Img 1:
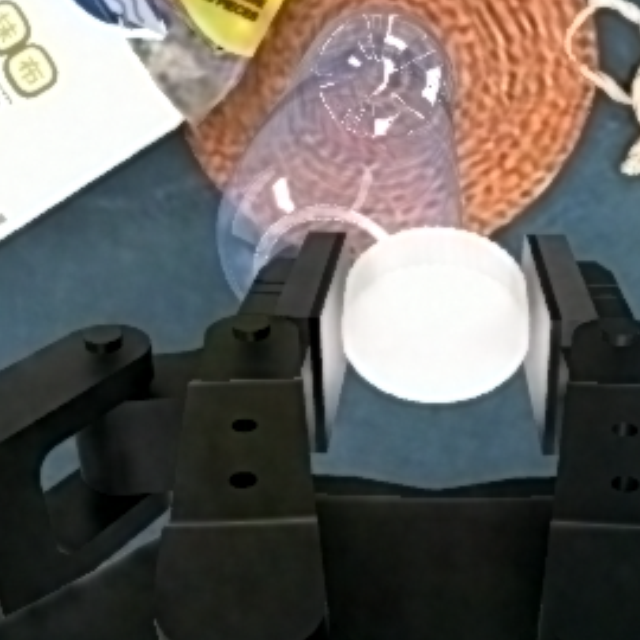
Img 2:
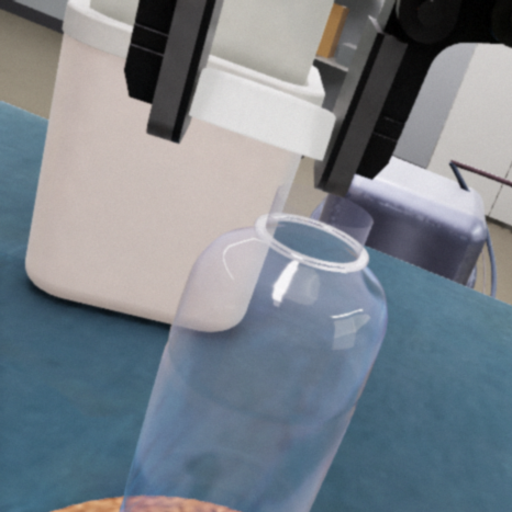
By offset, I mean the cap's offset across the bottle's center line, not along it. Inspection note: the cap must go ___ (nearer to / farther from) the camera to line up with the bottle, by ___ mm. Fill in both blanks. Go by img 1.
Farther from, 10.4 mm
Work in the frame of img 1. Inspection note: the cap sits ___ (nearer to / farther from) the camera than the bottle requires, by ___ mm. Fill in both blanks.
Nearer to, 10.4 mm
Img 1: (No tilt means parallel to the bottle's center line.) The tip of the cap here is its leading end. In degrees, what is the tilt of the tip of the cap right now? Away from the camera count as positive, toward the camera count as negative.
-12°
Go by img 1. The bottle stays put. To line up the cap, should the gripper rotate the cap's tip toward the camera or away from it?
Rotate the tip 12° away from the camera.
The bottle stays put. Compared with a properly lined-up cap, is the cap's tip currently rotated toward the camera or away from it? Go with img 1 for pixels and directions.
The tip is rotated 12° toward the camera.
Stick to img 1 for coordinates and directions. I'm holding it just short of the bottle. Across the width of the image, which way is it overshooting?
To the right.
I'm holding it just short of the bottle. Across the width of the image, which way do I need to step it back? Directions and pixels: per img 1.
To the left.
